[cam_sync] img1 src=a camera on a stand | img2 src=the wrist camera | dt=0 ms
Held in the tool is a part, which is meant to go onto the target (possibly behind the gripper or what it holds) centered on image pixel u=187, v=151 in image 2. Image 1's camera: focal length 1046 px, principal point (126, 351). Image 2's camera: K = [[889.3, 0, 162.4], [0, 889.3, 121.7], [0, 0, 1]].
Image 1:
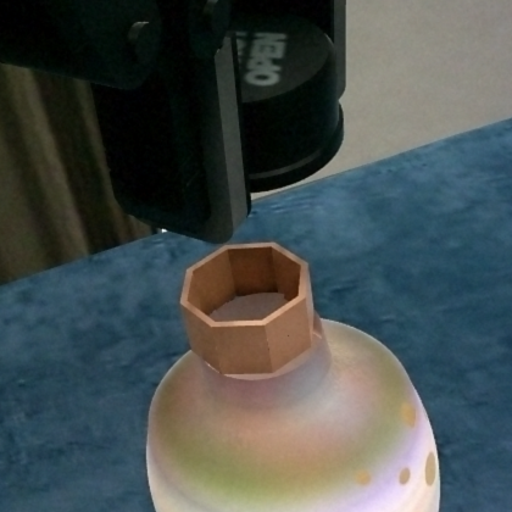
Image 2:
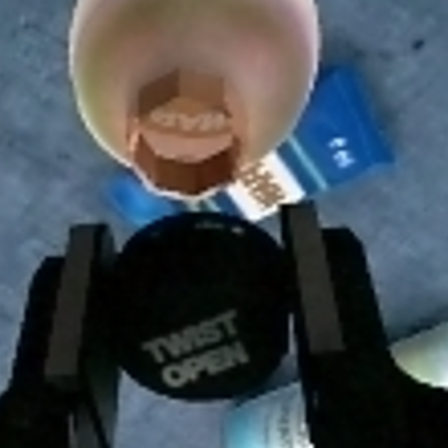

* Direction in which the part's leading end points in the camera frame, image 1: [0.16, 0.69, 0.71]
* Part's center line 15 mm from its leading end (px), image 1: (244, 63)
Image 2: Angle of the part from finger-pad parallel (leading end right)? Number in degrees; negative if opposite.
0
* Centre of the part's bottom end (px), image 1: (251, 136)
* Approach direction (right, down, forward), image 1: [0.21, 0.71, 0.67]
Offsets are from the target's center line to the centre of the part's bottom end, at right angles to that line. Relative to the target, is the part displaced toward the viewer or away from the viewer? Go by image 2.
Away from the viewer
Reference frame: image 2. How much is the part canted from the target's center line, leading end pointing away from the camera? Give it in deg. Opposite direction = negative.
-4
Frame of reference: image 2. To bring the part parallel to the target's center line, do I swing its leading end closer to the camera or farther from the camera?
Farther
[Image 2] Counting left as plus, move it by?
2.6 mm
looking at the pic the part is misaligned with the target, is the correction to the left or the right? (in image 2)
to the left
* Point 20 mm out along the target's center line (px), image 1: (229, 204)
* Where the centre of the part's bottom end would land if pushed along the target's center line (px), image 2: (199, 173)
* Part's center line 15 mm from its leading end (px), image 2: (202, 339)
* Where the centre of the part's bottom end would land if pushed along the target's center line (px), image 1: (274, 283)
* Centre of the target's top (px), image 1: (244, 282)
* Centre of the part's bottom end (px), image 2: (201, 277)
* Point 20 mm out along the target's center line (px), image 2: (187, 205)
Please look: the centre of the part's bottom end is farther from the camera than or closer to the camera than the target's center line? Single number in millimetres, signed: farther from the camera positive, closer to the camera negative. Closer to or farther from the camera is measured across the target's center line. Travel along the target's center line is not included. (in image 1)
-1.9
